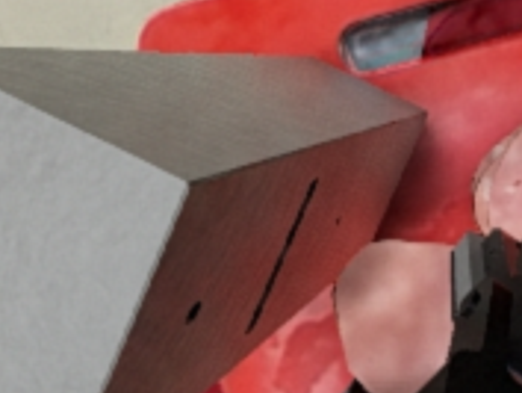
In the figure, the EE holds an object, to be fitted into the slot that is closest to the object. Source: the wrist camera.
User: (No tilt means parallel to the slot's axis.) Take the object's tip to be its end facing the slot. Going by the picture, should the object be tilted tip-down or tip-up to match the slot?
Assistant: tip-down
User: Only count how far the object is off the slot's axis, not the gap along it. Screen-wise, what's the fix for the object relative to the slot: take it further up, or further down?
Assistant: Take it further down on the screen.
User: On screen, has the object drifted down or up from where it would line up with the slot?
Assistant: Up
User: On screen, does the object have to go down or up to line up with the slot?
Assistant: Down
